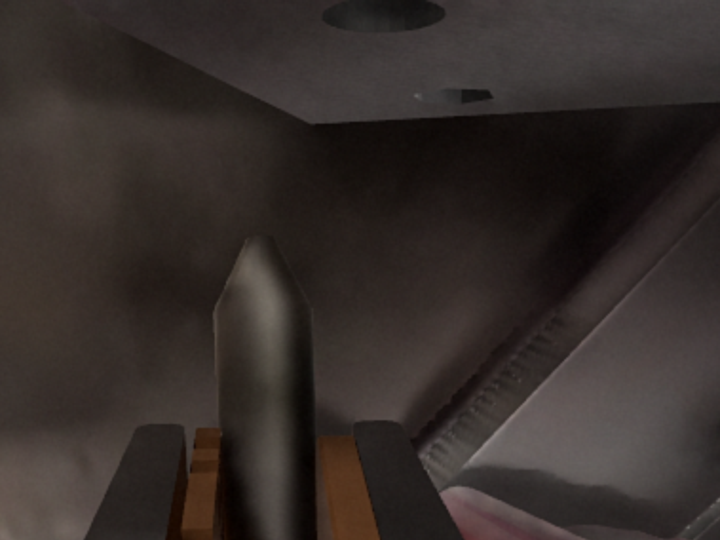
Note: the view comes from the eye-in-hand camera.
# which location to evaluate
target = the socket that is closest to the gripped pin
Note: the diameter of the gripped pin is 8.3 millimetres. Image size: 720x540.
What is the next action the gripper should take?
Tilt the gripped pin's rear end 3 deg left and 11 deg away from the camera, pivoting on its leading end. Shift the gripped pin 9.4 mm right and 5.7 mm toward the camera. Then slide it straight in.
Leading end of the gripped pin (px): (260, 238)
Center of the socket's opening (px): (383, 16)
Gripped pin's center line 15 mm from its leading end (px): (266, 415)
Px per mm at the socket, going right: 13.6
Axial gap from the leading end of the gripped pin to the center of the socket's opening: 15.8 mm
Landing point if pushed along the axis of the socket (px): (260, 36)
